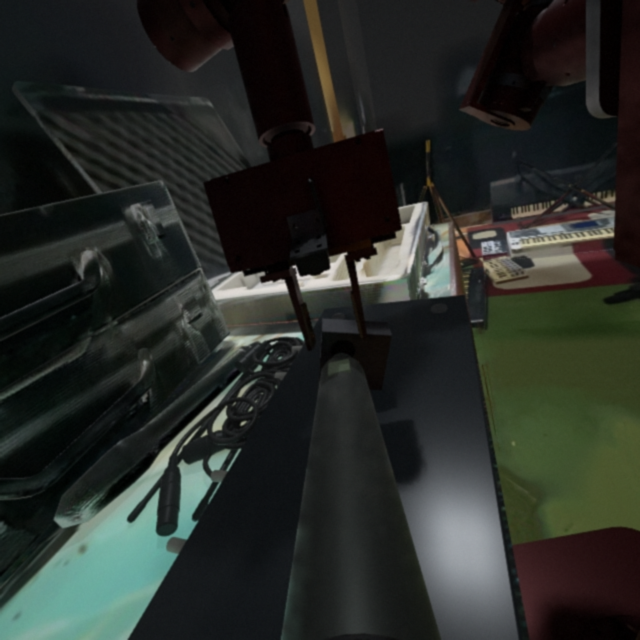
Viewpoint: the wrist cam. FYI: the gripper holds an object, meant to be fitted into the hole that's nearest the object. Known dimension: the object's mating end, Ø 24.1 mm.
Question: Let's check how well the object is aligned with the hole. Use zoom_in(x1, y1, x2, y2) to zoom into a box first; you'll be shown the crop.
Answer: zoom_in(250, 330, 410, 490)
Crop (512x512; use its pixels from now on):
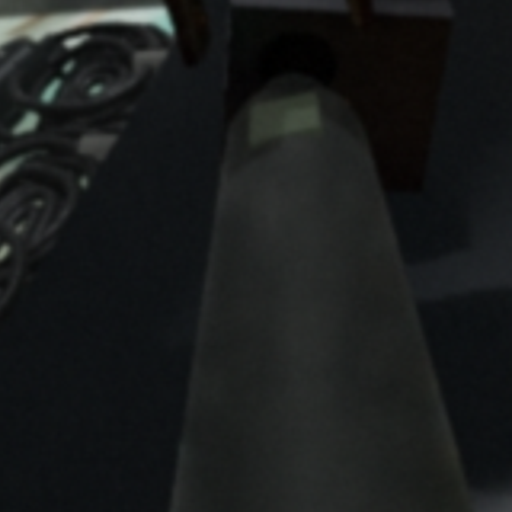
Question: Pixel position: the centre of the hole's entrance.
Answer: [296, 67]
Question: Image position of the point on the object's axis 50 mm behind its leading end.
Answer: [297, 178]
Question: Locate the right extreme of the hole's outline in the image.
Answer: [337, 64]
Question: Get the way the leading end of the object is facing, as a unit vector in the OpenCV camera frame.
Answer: [0.04, -0.20, 0.98]
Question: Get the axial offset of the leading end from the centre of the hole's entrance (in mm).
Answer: 19.0 mm
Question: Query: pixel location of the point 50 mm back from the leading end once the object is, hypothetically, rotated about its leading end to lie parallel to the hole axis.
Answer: [302, 225]
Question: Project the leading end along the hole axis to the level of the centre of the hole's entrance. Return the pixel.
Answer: [290, 74]
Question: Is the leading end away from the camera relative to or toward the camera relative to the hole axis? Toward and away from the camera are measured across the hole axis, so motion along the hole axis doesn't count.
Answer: away
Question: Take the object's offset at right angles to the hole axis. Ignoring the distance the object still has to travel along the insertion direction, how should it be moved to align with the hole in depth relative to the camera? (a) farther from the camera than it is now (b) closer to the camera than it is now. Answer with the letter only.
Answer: b
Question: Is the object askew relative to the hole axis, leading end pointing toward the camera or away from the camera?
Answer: away
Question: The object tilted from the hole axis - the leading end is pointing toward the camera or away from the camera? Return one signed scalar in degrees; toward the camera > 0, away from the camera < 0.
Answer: -16
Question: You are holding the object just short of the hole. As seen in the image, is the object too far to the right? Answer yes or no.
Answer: No
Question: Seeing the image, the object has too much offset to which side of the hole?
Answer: The left
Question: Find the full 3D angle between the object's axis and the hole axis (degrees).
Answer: 16°
